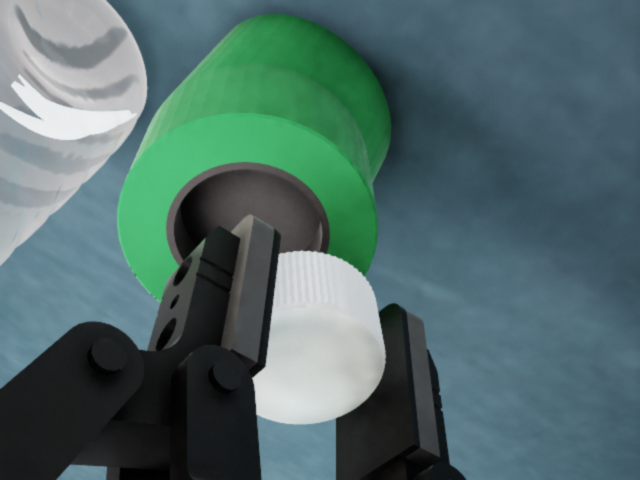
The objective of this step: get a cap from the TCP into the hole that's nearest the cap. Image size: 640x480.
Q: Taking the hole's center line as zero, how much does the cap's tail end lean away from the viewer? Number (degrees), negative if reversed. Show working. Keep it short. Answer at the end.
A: Leading end at (300, 312)
10 mm back along its center line: (302, 343)
If it were straight, that would be at (300, 343)
The difference has a component of 0.6 px away from the viewer
At about 3.78 px/mm, that's 0.6 / 3.78 = 0.2 mm
Its tail end leans asin(0.2 / 10) = 1° that way, so its leading end points toward the viewer
So: 1

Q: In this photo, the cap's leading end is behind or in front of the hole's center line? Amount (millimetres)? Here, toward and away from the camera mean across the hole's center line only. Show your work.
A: Leading end at (300, 312), hole at (248, 235)
Gap along the axis ≈ 21.9 mm
Pushed straight in, it lands at (300, 256)
Its miss has a component of 17.2 px away from the viewer
Scale that way ≈ 3.53 px/mm
Offset = 17.2 / 3.53 = 4.9 mm
So: behind, 4.9 mm

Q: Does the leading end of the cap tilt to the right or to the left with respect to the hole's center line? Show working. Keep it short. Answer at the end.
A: Leading end at (300, 312)
10 mm back along its center line: (302, 343)
If it were straight, that would be at (300, 343)
The difference has a component of 2.6 px to the right
At about 4.91 px/mm, that's 2.6 / 4.91 = 0.5 mm
Its tail end leans asin(0.5 / 10) = 3° that way, so its leading end points to the left
So: left
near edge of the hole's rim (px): (251, 169)
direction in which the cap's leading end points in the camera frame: [-0.07, -0.55, 0.83]
